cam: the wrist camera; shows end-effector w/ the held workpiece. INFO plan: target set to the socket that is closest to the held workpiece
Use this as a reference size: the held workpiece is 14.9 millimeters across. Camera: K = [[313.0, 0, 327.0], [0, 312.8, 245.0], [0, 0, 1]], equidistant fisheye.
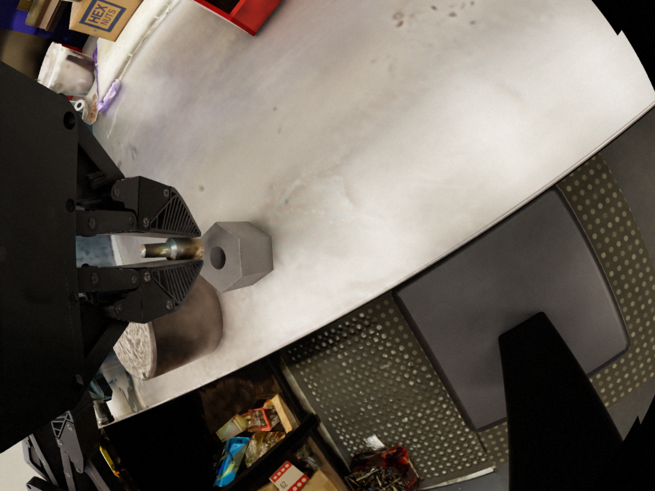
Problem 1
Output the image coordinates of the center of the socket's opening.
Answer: (217, 257)
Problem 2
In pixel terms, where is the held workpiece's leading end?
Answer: (197, 248)
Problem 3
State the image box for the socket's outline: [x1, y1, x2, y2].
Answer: [209, 246, 225, 269]
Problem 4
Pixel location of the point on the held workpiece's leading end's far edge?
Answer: (190, 249)
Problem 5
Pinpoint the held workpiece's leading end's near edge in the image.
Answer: (204, 247)
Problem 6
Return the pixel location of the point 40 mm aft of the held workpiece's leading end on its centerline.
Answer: (145, 250)
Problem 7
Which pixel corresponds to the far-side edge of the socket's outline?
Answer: (209, 258)
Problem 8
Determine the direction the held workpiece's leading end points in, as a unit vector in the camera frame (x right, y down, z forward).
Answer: [0.48, -0.03, 0.88]
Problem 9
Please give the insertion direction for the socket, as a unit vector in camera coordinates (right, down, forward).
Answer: [0.45, -0.07, 0.89]
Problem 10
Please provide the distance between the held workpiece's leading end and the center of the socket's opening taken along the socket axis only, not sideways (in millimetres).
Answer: 10.7 mm
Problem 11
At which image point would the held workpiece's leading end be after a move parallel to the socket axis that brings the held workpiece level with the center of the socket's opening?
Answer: (209, 247)
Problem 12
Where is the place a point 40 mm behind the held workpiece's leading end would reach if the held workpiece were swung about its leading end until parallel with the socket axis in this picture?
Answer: (146, 253)
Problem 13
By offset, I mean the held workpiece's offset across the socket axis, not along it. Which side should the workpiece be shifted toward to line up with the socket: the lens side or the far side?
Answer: the lens side
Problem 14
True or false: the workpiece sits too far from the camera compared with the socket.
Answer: True
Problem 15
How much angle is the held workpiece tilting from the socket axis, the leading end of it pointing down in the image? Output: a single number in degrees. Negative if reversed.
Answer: 2
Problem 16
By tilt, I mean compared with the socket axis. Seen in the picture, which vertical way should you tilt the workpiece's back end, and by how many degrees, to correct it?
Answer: Down, 2°
